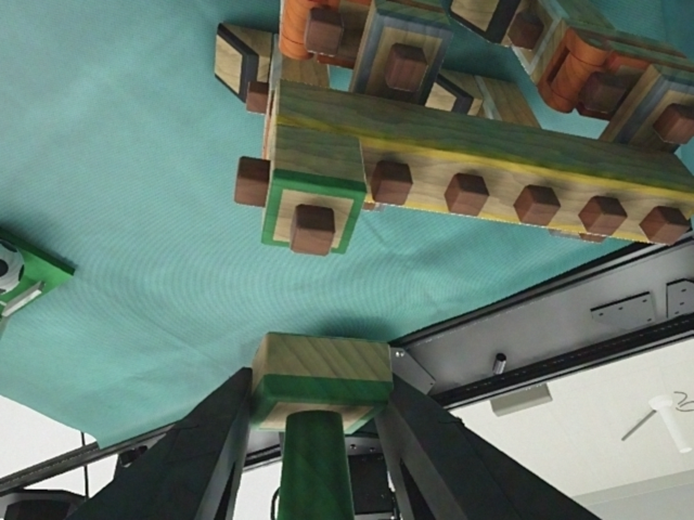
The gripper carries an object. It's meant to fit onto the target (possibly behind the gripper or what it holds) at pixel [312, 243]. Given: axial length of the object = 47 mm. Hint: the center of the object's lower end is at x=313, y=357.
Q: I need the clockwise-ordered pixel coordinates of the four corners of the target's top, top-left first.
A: x=296, y=227, x=336, y=232, x=327, y=259, x=290, y=254
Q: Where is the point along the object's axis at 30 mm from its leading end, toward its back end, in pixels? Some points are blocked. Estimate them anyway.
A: x=315, y=478
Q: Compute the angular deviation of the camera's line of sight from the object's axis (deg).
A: 69°
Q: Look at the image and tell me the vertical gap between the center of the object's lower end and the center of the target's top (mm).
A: 44 mm
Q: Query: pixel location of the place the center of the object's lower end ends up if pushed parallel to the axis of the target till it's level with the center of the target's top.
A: x=310, y=239
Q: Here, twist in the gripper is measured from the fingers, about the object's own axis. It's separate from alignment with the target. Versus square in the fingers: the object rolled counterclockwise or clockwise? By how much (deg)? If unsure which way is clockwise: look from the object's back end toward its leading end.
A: Clockwise, 13°
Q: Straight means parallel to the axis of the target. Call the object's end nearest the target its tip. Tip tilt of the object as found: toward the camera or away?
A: As found, the tip is tilted 11° toward the camera.
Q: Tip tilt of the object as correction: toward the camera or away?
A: As correction, the tip should be tilted 11° away from the camera.
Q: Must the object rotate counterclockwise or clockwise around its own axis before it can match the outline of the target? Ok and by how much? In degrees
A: Counterclockwise, 4°
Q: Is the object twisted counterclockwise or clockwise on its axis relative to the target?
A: Clockwise
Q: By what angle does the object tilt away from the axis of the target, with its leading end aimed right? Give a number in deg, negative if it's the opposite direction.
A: +1
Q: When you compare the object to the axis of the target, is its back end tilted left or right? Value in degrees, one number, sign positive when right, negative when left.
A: -1
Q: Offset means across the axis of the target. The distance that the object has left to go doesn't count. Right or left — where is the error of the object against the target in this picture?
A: Left
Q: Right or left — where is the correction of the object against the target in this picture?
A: Right
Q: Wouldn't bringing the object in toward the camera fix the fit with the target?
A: No
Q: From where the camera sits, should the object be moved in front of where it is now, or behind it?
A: behind
